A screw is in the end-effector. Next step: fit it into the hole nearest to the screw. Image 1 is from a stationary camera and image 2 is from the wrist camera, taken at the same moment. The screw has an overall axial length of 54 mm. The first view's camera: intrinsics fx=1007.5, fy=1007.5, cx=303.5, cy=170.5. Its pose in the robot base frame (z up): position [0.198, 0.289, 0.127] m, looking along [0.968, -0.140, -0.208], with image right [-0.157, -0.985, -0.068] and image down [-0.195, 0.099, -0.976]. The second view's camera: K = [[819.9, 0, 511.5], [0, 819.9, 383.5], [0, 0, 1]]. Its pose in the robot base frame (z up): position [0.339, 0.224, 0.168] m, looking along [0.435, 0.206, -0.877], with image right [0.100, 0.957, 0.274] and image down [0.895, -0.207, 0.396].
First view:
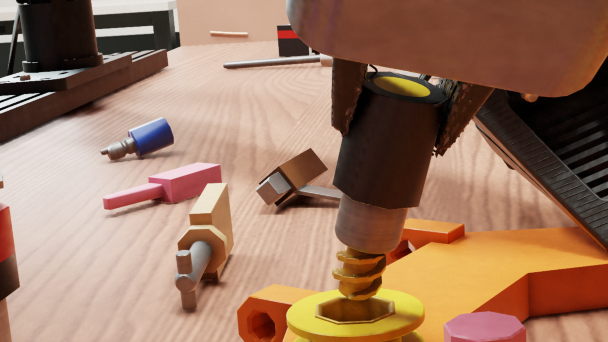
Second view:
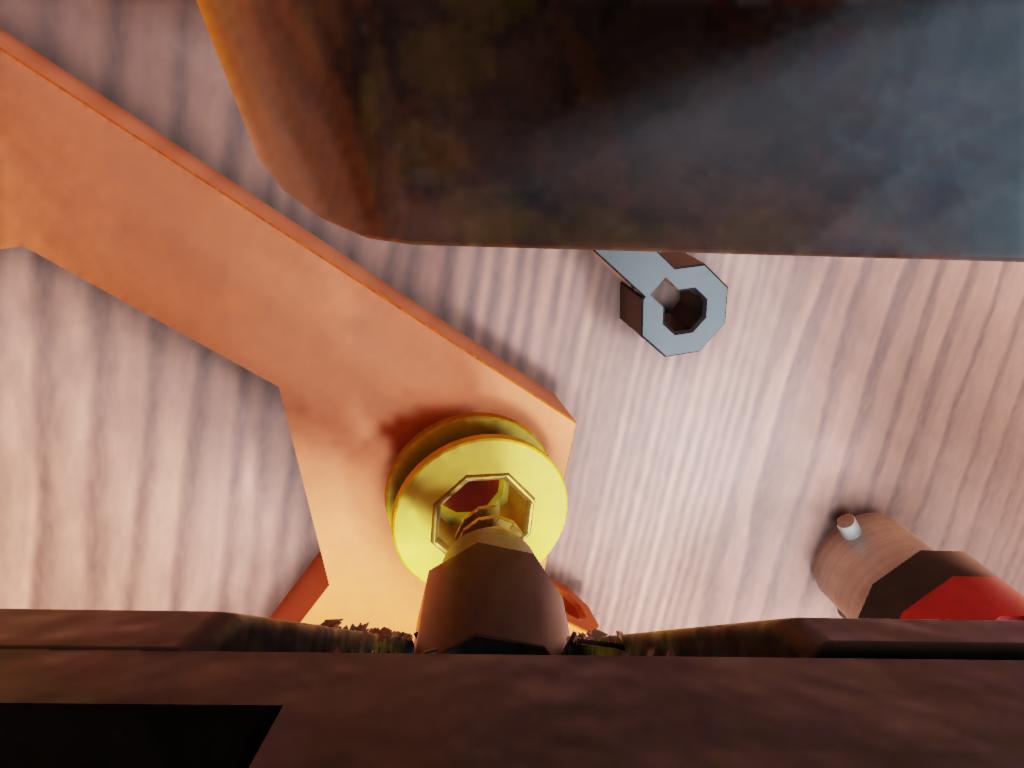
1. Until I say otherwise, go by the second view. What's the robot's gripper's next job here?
Tilt the screw's back end 9° right and 15° to the far side, pivoting on its leading end. Then guide it straight in.
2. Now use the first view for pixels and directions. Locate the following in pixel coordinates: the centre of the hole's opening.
(355, 308)
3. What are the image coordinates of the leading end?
(353, 291)
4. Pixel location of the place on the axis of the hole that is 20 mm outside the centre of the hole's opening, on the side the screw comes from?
(350, 229)
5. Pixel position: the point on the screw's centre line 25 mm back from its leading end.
(375, 200)
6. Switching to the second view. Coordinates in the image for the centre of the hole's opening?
(483, 520)
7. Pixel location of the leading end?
(489, 533)
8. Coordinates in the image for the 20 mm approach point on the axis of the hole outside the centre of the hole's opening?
(512, 585)
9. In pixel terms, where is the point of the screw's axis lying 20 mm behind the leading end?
(489, 584)
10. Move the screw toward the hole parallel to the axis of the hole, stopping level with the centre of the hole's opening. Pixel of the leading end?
(483, 521)
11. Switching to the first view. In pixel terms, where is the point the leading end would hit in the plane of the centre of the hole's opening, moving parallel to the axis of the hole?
(354, 308)
